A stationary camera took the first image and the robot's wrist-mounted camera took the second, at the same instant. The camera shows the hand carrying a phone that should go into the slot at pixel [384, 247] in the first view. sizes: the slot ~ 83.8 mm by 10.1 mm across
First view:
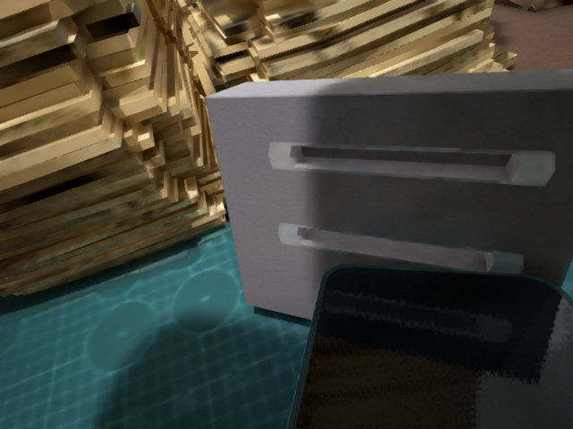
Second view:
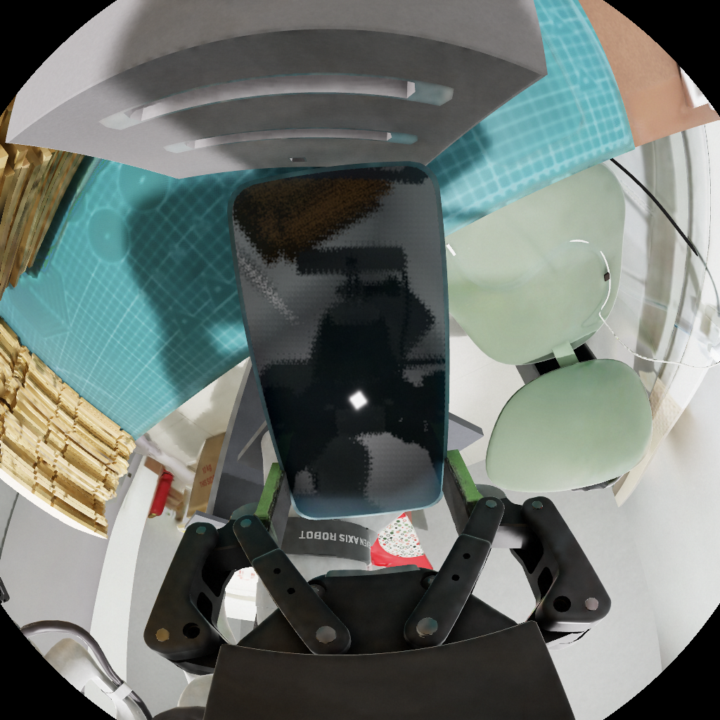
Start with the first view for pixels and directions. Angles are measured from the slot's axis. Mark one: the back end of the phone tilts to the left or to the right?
right
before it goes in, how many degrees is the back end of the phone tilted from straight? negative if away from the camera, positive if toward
+4°
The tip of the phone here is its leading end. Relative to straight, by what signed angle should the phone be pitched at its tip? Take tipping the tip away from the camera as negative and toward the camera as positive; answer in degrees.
+4°
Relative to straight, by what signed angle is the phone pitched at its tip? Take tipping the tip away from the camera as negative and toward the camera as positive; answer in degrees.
-4°
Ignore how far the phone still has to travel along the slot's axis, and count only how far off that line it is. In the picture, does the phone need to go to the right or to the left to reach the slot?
It needs to go to the left.
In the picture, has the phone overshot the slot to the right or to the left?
It has overshot to the right.
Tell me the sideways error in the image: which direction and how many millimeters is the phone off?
Right, 19 mm
